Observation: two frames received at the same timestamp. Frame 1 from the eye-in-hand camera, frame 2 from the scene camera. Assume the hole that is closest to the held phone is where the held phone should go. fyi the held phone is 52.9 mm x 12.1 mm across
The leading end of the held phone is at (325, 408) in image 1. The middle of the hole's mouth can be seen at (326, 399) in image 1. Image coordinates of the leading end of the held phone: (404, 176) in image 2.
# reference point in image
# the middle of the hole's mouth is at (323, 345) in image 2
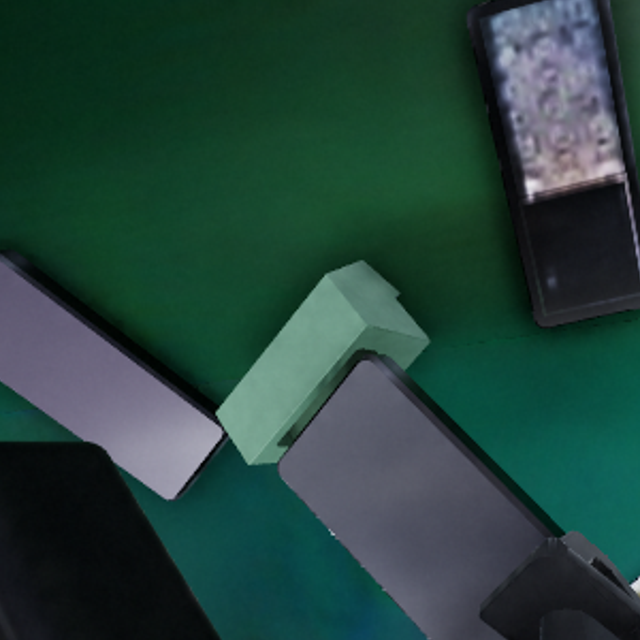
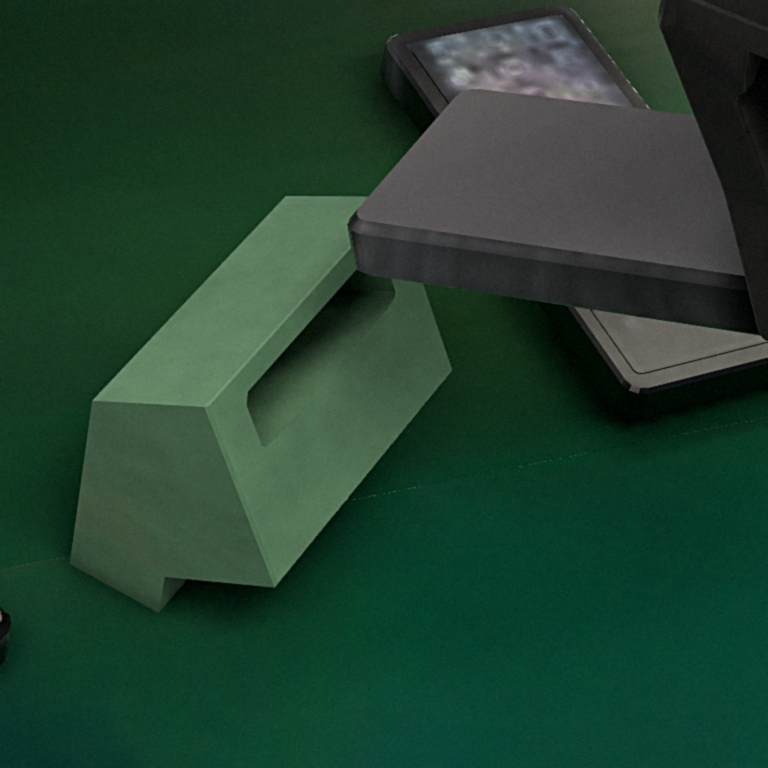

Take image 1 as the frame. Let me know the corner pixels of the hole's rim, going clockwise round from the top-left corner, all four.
(358, 347), (380, 351), (298, 446), (273, 447)
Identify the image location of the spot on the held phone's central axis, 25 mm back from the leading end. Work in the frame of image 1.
(377, 463)
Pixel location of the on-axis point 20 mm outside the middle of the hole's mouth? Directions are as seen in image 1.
(354, 438)
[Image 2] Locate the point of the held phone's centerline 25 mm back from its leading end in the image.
(523, 192)
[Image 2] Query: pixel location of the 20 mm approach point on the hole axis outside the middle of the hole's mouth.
(408, 348)
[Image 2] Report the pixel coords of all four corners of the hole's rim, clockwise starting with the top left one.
(379, 244), (397, 297), (264, 452), (243, 396)
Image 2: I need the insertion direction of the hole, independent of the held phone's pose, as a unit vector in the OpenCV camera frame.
[-0.83, -0.04, 0.56]
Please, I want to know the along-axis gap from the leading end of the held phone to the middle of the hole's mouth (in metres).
0.021
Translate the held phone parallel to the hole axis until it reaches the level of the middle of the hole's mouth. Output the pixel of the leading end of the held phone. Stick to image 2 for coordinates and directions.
(315, 175)
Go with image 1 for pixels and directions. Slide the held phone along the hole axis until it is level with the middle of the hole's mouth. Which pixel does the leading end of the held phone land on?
(292, 363)
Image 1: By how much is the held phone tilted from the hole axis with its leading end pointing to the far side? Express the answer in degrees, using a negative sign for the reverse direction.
-7
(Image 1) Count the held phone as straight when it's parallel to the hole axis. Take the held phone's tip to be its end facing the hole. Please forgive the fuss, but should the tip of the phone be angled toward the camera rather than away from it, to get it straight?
No
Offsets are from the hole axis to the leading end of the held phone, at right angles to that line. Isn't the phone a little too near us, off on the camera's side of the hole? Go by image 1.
Yes
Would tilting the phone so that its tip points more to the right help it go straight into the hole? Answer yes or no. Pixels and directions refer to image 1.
yes
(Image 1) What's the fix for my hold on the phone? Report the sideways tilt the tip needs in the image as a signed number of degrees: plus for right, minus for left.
7°
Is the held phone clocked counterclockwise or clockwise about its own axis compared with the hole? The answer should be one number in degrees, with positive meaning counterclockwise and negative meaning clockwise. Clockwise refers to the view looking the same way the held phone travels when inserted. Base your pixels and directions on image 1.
-1
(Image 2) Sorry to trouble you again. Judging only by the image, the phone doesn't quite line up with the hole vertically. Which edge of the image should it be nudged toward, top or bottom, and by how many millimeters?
Bottom, 33 mm
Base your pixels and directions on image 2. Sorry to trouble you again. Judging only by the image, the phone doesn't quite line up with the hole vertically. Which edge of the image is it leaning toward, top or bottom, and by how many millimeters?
Top, 33 mm
